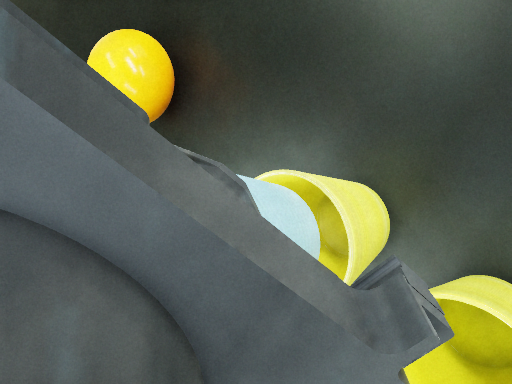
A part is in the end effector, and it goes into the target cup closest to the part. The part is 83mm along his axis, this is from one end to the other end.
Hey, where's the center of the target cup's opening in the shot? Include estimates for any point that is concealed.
(284, 244)
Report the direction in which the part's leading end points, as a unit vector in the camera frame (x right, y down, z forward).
[0.53, -0.05, 0.85]
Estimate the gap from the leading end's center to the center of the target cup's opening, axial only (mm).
15.1 mm
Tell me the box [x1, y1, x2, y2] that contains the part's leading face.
[226, 183, 321, 294]
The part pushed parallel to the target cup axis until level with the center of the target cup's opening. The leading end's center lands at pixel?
(286, 234)
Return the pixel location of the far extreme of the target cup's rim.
(233, 259)
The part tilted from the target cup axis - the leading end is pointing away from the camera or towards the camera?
Away
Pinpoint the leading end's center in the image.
(270, 239)
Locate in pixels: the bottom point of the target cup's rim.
(306, 312)
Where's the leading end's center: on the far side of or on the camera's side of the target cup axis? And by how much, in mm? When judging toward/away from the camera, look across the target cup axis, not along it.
Camera's side, 3.5 mm
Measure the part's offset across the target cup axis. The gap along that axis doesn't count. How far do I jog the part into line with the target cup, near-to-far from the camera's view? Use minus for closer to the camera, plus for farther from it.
+3.5 mm
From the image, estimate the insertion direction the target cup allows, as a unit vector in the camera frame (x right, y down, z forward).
[0.59, -0.08, 0.80]
